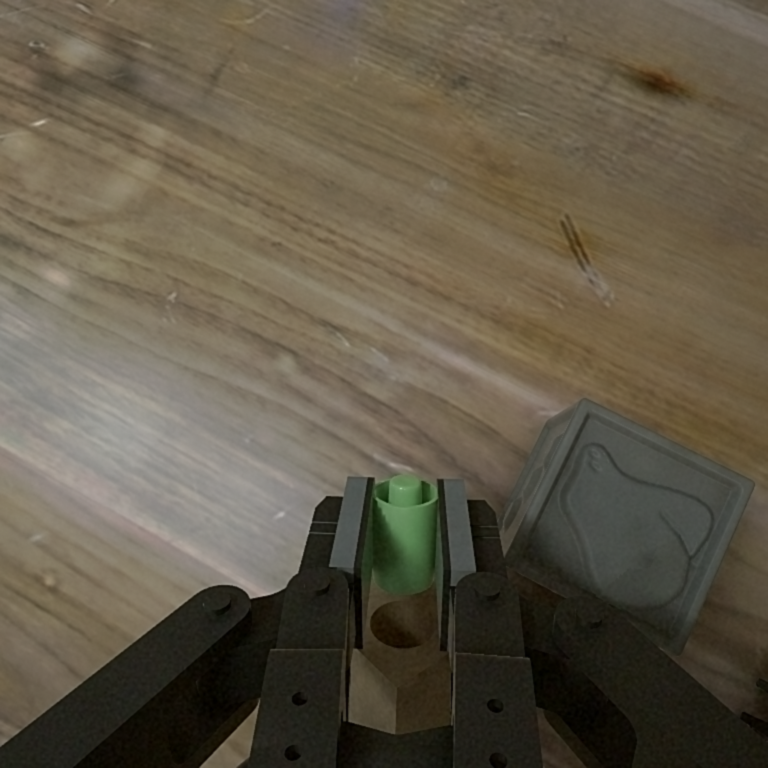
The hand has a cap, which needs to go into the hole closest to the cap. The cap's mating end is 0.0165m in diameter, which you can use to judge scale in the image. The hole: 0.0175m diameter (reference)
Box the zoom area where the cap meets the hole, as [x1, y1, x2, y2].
[270, 450, 530, 710]
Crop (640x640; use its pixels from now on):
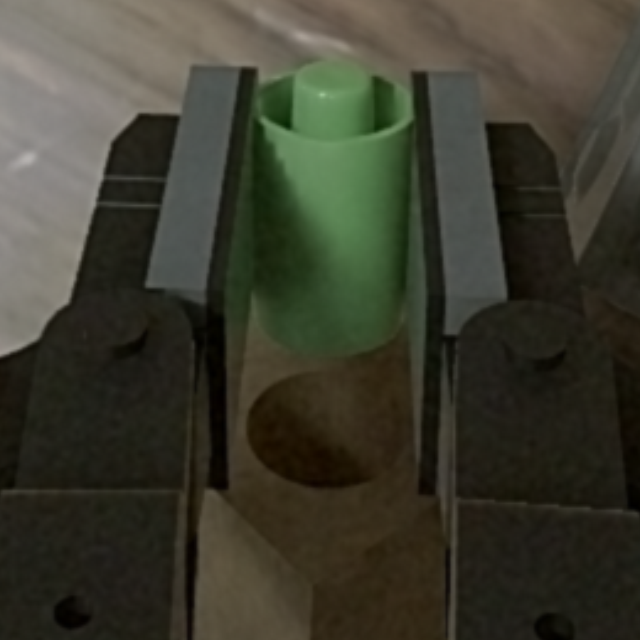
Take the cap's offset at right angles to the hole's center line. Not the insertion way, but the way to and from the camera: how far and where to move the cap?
1.6 mm farther from the camera
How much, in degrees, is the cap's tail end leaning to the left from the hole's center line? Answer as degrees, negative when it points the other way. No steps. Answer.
1
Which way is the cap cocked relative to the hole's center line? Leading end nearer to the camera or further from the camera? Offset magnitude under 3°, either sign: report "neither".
Nearer
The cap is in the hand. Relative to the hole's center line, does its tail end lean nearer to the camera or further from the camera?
Further
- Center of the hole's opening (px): (326, 427)
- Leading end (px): (328, 313)
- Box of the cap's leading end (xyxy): [252, 272, 404, 357]
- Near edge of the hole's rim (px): (324, 488)
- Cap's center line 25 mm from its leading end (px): (333, 93)
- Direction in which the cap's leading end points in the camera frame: [-0.01, 0.96, 0.29]
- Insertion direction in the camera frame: [-0.02, 0.91, 0.41]
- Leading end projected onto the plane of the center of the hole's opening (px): (323, 437)
